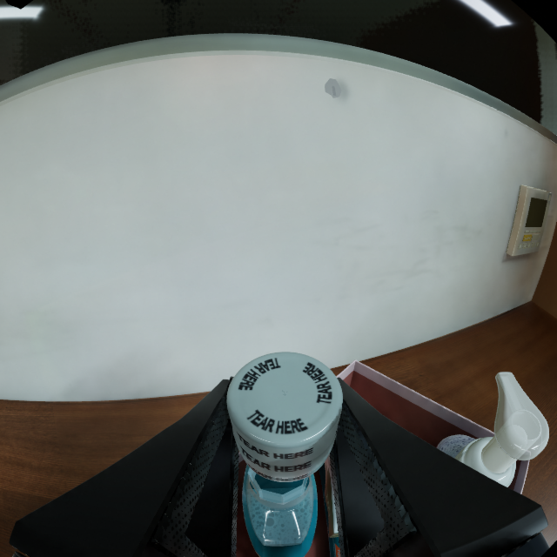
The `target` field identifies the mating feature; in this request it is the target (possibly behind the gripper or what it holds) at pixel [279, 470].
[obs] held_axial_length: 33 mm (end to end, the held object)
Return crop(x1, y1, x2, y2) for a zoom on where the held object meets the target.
crop(210, 360, 390, 540)
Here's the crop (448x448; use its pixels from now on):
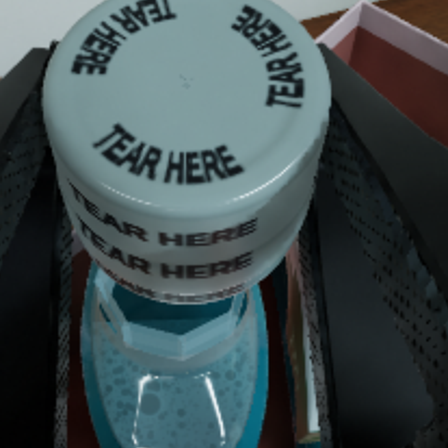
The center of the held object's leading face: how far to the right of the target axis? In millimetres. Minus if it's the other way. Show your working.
Bottom at (187, 202), target at (173, 274)
Gap along the axis ≈ 26.8 mm
Pushed straight on, it lands at (186, 275)
Its miss has a component of 13.1 px right
Scale that way ≈ 5.92 px/mm
Offset = 13.1 / 5.92 = 2.2 mm
Final answer: 2.2
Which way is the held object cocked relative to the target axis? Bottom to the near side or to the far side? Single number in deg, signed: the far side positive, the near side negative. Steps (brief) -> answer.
If it were straight, the held object would be seen about 29° from end-on
It's seen about 24° from end-on
Its top leans 29 - 24 = 5° to the near side, so its bottom points to the far side
Final answer: 5
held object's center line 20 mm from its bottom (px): (187, 136)
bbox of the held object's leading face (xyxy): [75, 110, 300, 306]
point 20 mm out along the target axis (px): (172, 223)
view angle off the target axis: 24°
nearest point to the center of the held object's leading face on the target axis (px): (171, 201)
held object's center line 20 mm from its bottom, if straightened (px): (189, 122)
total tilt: 6°
